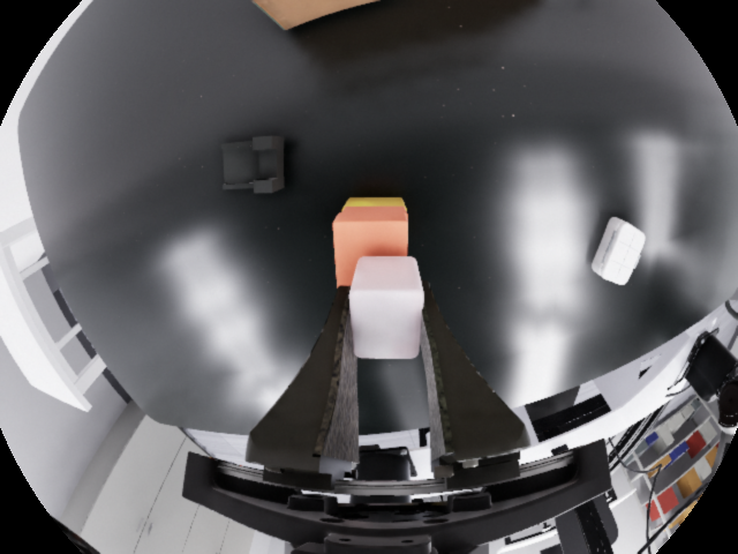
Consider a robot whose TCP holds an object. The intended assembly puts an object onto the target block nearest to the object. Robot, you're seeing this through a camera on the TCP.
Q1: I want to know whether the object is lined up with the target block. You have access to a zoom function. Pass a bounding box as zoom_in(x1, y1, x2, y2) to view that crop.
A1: zoom_in(280, 180, 500, 400)
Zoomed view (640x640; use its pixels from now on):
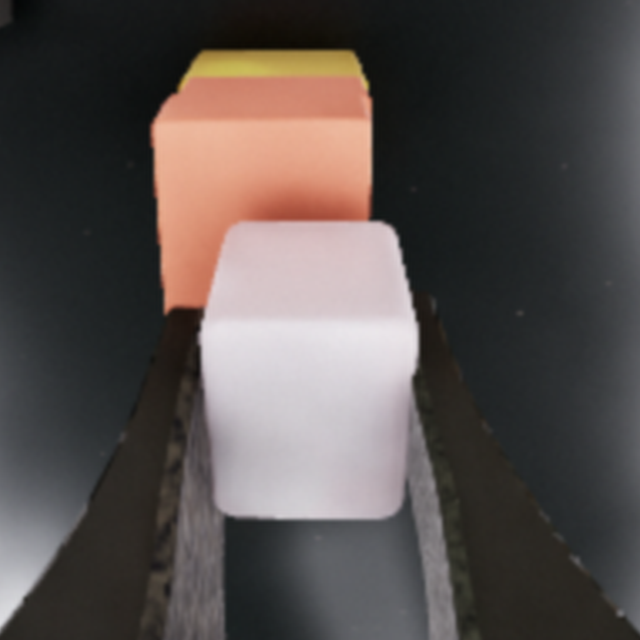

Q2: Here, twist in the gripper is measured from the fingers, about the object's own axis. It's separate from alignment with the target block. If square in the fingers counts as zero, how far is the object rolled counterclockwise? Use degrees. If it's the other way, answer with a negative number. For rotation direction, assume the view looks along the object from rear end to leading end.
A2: -5.3

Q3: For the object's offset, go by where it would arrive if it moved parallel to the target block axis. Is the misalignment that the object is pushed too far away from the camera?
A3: Yes

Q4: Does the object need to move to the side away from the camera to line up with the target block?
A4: No

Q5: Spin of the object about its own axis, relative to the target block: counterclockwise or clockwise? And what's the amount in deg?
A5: Counterclockwise, 0.7 deg

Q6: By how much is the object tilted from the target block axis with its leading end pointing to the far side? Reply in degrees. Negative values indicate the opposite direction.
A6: -0.1

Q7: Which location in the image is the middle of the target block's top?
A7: (263, 226)

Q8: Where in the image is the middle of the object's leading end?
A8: (310, 312)

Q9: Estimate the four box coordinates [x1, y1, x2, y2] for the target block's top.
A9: [149, 117, 374, 325]

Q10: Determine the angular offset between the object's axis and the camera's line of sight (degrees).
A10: 28.8 deg

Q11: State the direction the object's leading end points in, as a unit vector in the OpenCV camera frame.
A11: [0.07, -0.45, 0.89]

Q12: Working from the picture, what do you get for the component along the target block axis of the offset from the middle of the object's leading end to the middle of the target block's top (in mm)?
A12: 3 mm

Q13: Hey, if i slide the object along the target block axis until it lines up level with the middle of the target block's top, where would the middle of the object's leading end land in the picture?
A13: (310, 304)

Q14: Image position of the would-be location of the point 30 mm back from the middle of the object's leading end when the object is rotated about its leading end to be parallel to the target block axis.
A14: (314, 425)
